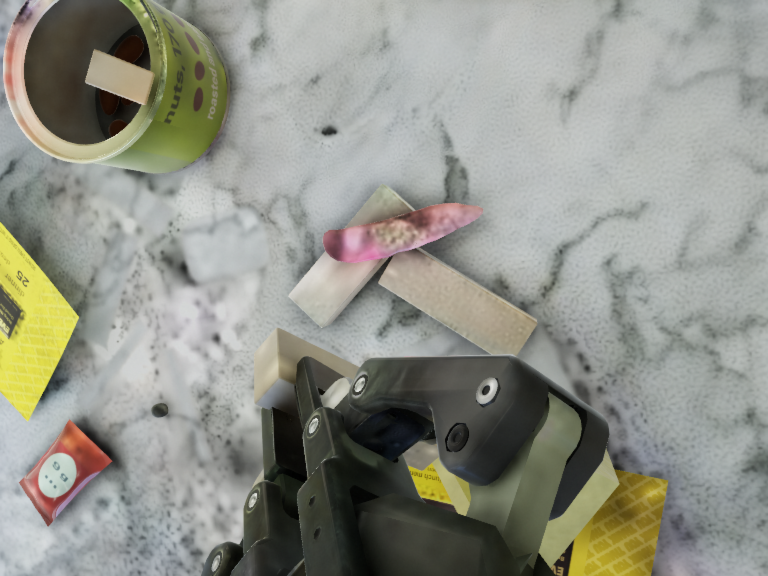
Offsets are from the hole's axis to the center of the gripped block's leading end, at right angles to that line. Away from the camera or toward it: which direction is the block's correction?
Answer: Away from the camera.
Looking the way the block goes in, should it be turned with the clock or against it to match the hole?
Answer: Against it
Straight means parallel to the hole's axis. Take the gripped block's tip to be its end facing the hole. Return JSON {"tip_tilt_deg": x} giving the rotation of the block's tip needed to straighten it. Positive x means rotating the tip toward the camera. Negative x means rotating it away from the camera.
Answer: {"tip_tilt_deg": 5.6}
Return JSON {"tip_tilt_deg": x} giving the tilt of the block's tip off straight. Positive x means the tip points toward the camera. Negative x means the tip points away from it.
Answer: {"tip_tilt_deg": -5.6}
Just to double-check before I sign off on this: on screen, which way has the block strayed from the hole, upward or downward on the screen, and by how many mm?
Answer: Upward, 8.2 mm
